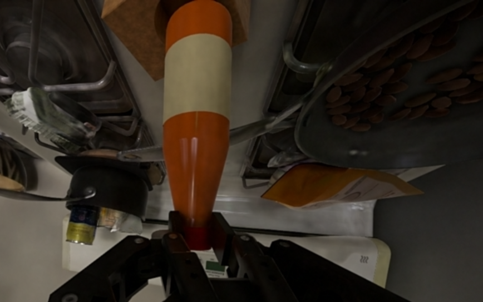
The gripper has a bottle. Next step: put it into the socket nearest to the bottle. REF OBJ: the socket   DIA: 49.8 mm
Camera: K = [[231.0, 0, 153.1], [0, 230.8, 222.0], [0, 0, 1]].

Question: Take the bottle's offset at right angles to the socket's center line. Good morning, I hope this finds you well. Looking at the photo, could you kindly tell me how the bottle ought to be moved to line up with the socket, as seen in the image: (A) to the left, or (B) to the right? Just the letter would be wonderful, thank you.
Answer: A
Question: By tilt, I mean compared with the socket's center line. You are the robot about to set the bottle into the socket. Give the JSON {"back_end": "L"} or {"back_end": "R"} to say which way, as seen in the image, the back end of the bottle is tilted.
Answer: {"back_end": "R"}
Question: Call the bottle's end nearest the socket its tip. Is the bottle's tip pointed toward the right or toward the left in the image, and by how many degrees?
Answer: Toward the left, 6°
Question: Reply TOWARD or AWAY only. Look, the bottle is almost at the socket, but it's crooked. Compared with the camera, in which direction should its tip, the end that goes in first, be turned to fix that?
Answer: AWAY
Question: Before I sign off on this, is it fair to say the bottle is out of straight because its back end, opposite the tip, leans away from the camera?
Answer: Yes
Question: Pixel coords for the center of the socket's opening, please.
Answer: (186, 23)
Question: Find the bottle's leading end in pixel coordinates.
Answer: (198, 27)
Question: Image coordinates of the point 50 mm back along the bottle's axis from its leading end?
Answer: (196, 93)
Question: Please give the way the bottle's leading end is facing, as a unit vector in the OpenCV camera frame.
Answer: [0.03, -1.00, 0.02]
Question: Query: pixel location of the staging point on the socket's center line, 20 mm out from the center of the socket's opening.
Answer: (183, 46)
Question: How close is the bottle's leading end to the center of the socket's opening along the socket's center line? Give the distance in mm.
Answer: 4 mm
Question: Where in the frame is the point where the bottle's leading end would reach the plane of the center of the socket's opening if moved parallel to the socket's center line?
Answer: (198, 23)
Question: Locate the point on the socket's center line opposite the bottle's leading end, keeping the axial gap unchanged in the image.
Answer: (186, 28)
